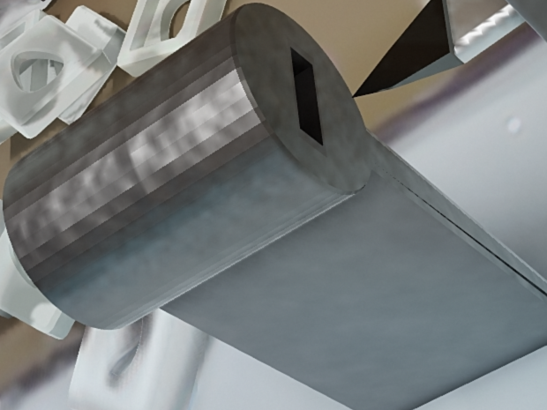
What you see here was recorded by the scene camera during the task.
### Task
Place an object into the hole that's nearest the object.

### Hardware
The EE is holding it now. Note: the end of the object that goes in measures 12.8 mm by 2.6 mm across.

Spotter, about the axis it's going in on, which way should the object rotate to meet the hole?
Counterclockwise

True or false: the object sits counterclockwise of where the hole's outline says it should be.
False.

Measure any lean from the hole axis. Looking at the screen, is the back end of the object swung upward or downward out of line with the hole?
upward

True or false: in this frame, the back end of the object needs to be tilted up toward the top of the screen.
False

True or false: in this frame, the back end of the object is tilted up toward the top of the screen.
True

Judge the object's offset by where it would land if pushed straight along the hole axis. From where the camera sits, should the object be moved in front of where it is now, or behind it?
in front

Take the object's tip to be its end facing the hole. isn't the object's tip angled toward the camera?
no

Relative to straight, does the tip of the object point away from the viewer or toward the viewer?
away

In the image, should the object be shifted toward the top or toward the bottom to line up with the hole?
Toward the top
